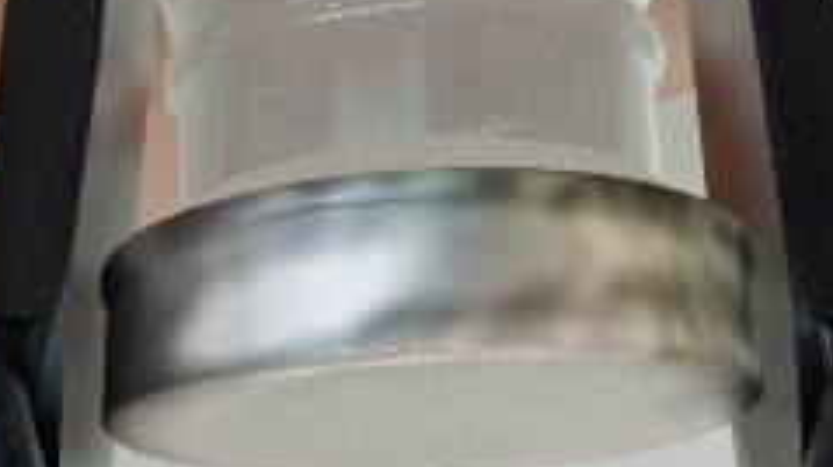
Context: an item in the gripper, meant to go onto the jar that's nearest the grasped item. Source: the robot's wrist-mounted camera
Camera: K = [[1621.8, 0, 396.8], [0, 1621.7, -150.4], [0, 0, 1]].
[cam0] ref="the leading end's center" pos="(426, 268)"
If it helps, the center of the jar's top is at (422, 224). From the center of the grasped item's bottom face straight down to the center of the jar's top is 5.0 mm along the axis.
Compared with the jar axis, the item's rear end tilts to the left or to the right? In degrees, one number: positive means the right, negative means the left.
0
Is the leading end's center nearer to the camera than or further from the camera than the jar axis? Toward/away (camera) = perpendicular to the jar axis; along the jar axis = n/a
Nearer
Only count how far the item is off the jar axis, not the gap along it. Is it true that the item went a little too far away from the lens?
No
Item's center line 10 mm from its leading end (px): (433, 416)
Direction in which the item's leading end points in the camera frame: [-0.04, -0.87, 0.50]
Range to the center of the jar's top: 12.5 cm
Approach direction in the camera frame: [-0.05, -0.87, 0.50]
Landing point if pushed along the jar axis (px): (422, 199)
